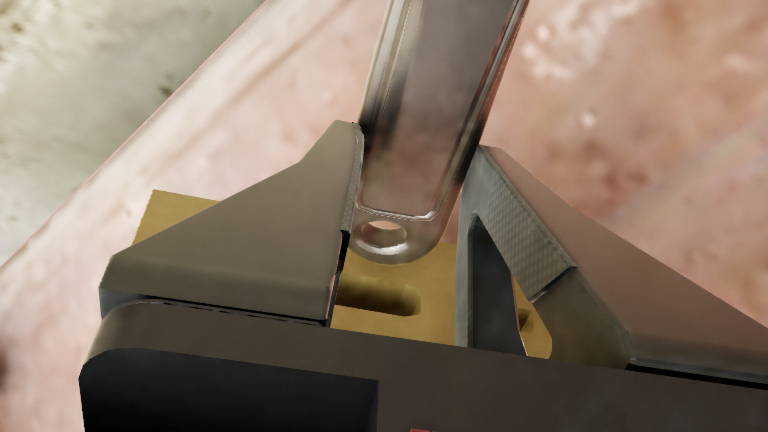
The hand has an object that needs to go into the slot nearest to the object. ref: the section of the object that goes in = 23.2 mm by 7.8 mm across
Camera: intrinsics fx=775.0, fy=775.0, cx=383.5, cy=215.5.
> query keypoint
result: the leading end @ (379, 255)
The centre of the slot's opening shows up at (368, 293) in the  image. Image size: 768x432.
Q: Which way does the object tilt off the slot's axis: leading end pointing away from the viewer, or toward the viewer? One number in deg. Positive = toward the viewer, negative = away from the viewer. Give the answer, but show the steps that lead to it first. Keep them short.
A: Leading end at (379, 255)
50 mm back along its center line: (427, 103)
If it were straight, that would be at (434, 78)
The difference has a component of 23.4 px toward the viewer
At about 3.09 px/mm, that's 23.4 / 3.09 = 7.6 mm
Its rear end leans asin(7.6 / 50) = 9° that way, so its leading end points away from the viewer
Answer: -9
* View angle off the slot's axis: 41°
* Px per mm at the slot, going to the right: 4.2
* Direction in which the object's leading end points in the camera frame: [-0.18, 0.59, 0.79]
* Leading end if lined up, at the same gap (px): (377, 262)
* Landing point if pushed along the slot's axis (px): (370, 286)
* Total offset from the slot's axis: 2.3 mm
